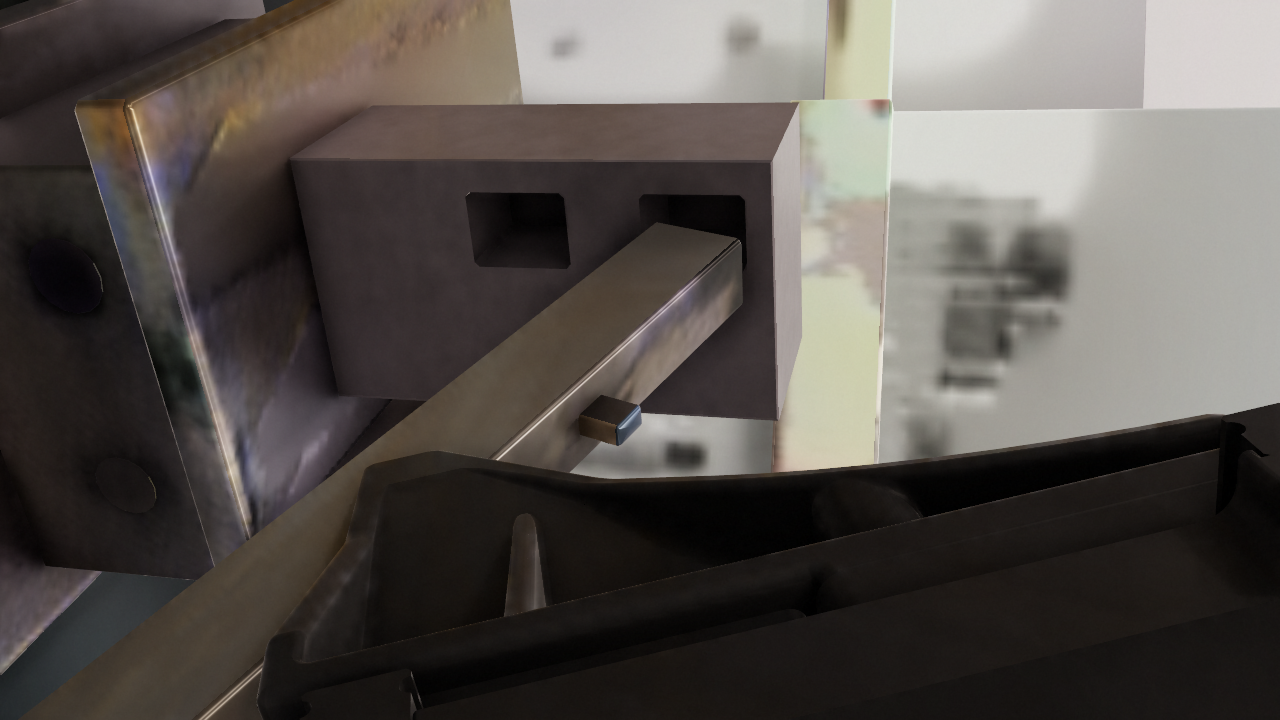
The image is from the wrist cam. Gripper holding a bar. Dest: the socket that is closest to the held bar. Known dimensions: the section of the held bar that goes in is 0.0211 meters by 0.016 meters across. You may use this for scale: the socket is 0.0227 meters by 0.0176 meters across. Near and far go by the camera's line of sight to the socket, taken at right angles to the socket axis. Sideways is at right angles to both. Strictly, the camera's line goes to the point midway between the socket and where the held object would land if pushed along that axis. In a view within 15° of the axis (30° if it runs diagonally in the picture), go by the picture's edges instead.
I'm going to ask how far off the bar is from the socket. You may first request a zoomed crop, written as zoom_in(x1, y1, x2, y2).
zoom_in(390, 80, 800, 490)
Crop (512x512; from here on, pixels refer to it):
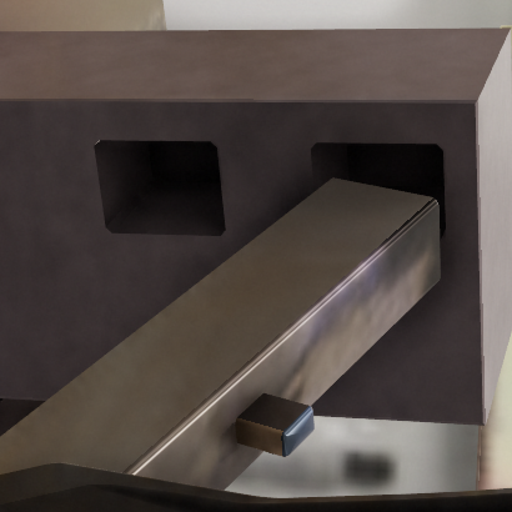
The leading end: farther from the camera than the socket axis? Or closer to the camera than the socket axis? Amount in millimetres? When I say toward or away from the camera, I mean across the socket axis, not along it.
farther, 3.5 mm
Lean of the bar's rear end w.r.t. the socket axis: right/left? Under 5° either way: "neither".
left
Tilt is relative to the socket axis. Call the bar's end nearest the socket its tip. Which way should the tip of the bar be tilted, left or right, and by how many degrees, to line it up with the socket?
Left, 13 degrees
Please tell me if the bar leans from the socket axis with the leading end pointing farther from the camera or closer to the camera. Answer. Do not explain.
closer
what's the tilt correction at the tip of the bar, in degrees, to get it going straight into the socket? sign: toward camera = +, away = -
-12°
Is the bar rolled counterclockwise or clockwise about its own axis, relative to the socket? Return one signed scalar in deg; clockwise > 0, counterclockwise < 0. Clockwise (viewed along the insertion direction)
2
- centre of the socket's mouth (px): [378, 192]
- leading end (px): [386, 227]
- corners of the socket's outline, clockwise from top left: [310, 142], [442, 144], [446, 242], [317, 238]
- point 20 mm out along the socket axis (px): [353, 238]
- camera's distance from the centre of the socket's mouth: 26.0 cm
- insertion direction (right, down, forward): [0.24, -0.45, 0.86]
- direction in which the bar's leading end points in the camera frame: [0.51, -0.47, 0.72]
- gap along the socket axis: 3.5 mm
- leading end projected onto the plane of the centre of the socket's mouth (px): [390, 220]
